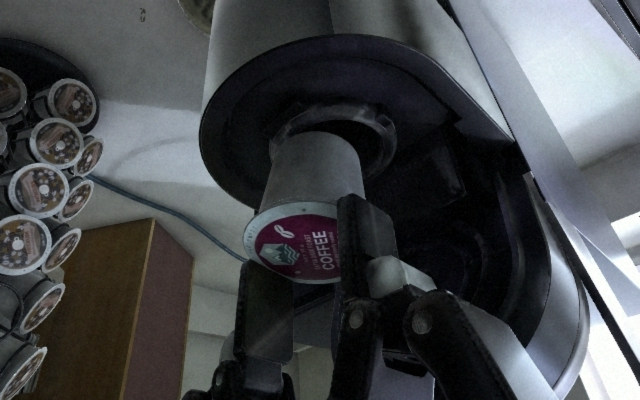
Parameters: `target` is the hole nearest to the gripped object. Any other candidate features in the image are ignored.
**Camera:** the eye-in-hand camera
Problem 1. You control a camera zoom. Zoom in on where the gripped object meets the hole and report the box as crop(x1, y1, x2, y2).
crop(230, 70, 480, 320)
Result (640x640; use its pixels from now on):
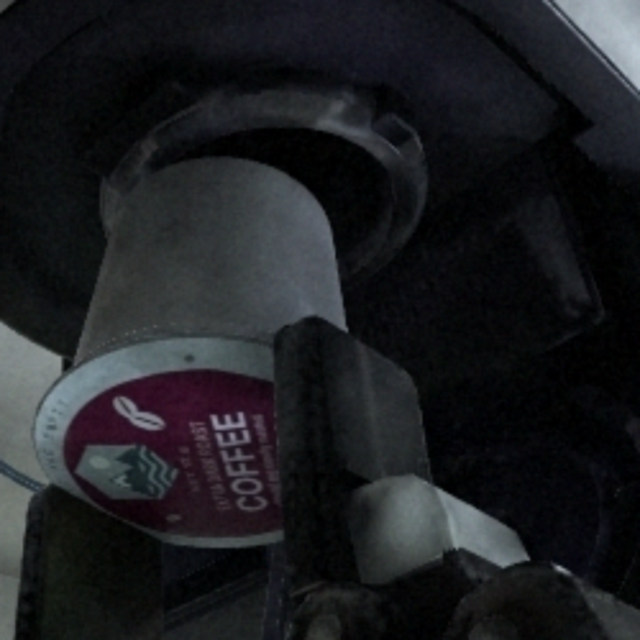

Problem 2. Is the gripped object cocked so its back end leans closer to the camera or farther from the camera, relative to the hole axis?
closer

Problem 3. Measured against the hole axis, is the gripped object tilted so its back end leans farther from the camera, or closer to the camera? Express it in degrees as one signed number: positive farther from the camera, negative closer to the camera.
-8

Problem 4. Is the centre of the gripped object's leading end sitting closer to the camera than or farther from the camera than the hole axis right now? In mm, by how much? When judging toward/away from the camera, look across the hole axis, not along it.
3 mm closer

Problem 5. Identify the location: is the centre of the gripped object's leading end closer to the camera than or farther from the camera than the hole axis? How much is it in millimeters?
3 mm closer

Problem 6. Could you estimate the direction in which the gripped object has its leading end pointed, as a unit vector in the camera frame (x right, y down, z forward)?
[0.04, -0.74, 0.68]

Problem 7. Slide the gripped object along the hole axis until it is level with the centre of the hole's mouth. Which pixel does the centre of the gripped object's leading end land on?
(220, 218)

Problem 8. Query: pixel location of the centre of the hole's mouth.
(267, 224)

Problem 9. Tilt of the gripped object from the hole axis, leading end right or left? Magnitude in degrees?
6° right

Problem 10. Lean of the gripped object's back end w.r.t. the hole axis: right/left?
left

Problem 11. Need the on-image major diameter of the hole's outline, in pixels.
264

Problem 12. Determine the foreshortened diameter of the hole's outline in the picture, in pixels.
172

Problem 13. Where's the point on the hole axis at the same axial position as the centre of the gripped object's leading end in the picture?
(270, 248)

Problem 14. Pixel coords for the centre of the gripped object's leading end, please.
(222, 241)

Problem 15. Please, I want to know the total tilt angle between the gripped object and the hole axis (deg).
10
